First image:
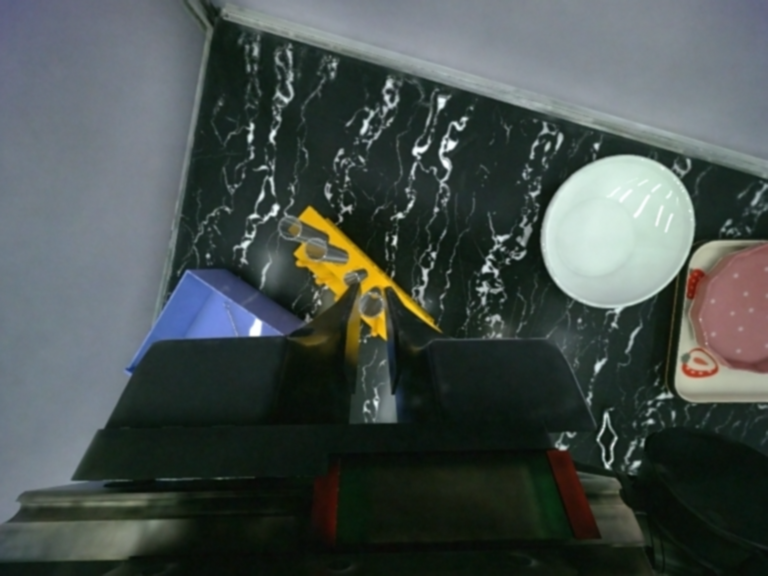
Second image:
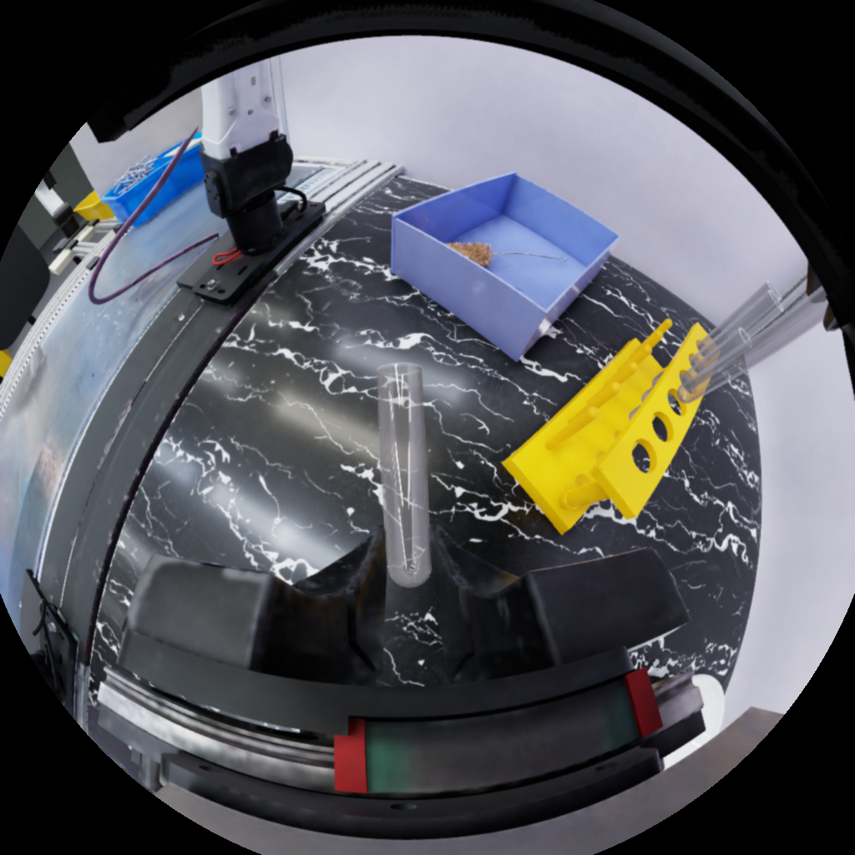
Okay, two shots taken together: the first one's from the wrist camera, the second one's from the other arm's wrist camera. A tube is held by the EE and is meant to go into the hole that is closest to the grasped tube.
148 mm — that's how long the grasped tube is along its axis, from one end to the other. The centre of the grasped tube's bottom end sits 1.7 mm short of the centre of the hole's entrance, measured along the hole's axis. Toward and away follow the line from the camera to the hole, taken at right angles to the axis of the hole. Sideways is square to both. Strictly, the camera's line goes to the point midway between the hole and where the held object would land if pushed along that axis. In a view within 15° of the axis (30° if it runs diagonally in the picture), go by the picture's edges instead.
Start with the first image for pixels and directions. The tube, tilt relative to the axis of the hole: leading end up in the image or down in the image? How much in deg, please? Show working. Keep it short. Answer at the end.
Leading end at (375, 292)
50 mm back along its center line: (374, 295)
If it were straight, that would be at (373, 298)
The difference has a component of 3.7 px up in the image
At about 1.0 px/mm, that's 3.7 / 1.0 = 3.7 mm
Its tail end leans asin(3.7 / 50) = 4° that way, so its leading end points down in the image
=> down, 4°

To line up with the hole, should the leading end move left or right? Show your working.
Leading end at (375, 292), hole at (378, 293)
Gap along the axis ≈ 1.7 mm
Pushed straight in, it lands at (375, 292)
Its miss has a component of 2.8 px left
Scale that way ≈ 0.82 px/mm
Offset = 2.8 / 0.82 = 3.4 mm
=> right

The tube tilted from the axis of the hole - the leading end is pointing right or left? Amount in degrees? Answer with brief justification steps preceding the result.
Leading end at (375, 292)
50 mm back along its center line: (374, 295)
If it were straight, that would be at (373, 298)
The difference has a component of 1.4 px right
At about 1.0 px/mm, that's 1.4 / 1.0 = 1.4 mm
Its tail end leans asin(1.4 / 50) = 2° that way, so its leading end points left
=> left, 2°

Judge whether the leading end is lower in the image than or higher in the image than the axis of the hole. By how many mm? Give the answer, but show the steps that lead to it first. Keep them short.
Leading end at (375, 292), hole at (378, 293)
Gap along the axis ≈ 1.7 mm
Pushed straight in, it lands at (375, 292)
Its miss has a component of 1.1 px up in the image
Scale that way ≈ 0.81 px/mm
Offset = 1.1 / 0.81 = 1.4 mm
=> higher, 1.4 mm
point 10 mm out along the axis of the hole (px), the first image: (377, 294)
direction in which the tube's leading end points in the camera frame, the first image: [-0.02, -0.03, 1.00]
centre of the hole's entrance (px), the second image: (677, 402)
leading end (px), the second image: (679, 397)
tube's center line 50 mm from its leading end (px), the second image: (729, 367)
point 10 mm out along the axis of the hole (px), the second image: (686, 396)
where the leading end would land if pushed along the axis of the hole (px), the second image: (677, 398)

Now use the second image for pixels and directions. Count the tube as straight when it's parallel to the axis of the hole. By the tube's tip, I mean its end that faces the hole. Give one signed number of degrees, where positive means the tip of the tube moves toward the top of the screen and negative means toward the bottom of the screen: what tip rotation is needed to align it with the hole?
-4
